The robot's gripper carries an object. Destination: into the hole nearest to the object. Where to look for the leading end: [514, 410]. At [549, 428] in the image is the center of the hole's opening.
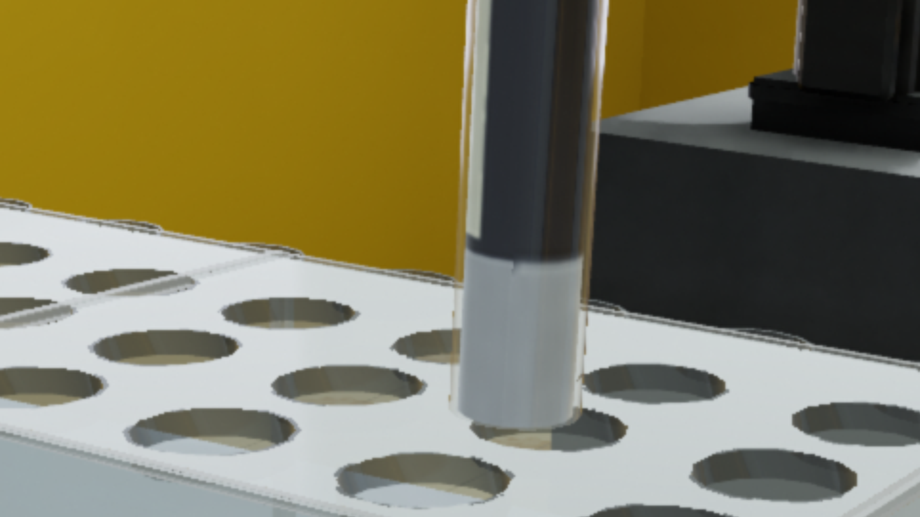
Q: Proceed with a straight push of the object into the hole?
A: No. Shift the object 2.5 mm right and 4.2 mm farther from the camera. Then push it straight in.
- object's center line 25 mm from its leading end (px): [534, 61]
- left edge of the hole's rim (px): [469, 425]
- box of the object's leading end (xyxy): [448, 390, 580, 431]
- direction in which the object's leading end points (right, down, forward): [-0.08, 0.95, 0.30]
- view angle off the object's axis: 73 degrees
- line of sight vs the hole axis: 73 degrees
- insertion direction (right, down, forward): [-0.06, 0.96, 0.29]
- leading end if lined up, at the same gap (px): [550, 395]
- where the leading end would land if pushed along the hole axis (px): [513, 444]
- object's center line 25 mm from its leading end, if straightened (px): [527, 60]
